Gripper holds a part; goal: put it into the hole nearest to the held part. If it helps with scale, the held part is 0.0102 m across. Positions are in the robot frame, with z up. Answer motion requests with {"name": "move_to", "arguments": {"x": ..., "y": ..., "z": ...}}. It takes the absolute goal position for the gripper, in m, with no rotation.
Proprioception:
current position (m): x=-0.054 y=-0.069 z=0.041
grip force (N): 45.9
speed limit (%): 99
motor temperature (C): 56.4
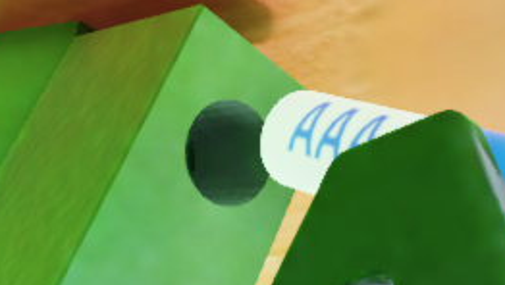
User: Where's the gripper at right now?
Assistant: x=-0.054 y=-0.069 z=0.041
